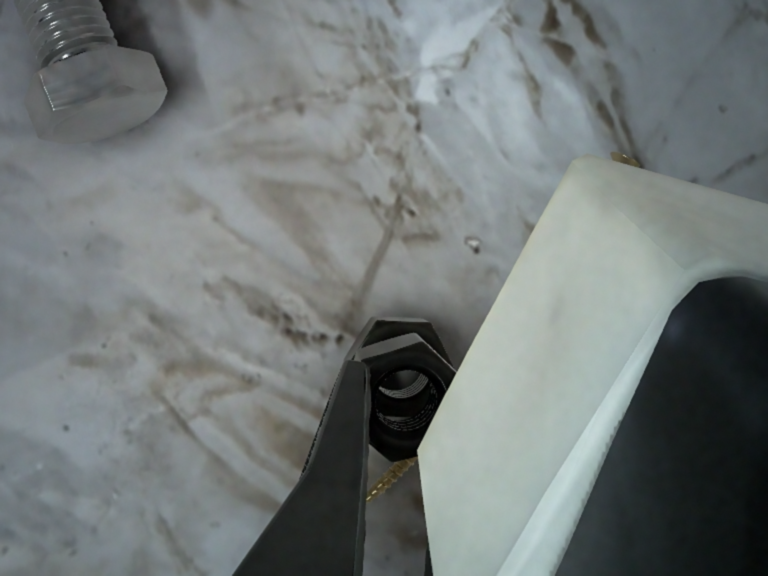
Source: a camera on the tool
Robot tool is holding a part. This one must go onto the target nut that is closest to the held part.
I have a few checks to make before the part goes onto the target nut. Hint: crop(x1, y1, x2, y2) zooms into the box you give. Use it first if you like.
crop(280, 300, 500, 520)
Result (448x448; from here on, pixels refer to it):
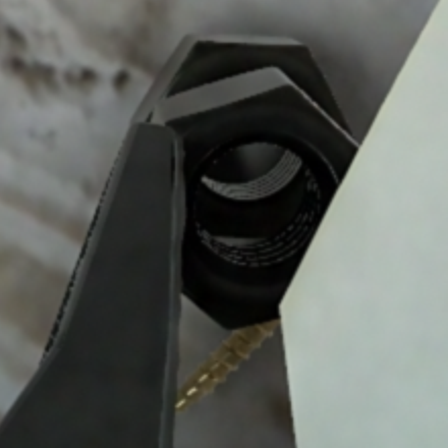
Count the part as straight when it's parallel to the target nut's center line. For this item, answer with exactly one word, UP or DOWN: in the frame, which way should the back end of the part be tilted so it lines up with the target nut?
UP
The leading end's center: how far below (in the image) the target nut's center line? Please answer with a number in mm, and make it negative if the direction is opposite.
2.3
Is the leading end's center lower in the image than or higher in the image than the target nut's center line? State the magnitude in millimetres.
lower, 2.3 mm
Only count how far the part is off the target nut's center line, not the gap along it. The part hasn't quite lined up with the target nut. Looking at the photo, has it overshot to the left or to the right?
It has overshot to the left.
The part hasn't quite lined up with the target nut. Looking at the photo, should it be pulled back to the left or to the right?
It should be pulled back to the right.
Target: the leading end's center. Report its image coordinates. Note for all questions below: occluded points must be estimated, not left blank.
(242, 181)
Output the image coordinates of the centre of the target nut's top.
(247, 142)
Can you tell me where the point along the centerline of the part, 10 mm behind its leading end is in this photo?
(257, 206)
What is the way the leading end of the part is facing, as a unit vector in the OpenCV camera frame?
[-0.12, -0.11, 0.99]
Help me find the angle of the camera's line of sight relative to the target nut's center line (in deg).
12 deg
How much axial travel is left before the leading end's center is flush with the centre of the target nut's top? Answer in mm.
Unclear when looking along the axis: about 0 to 18 mm. A side view would settle it.
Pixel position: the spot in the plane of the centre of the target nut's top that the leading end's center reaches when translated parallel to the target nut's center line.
(228, 164)
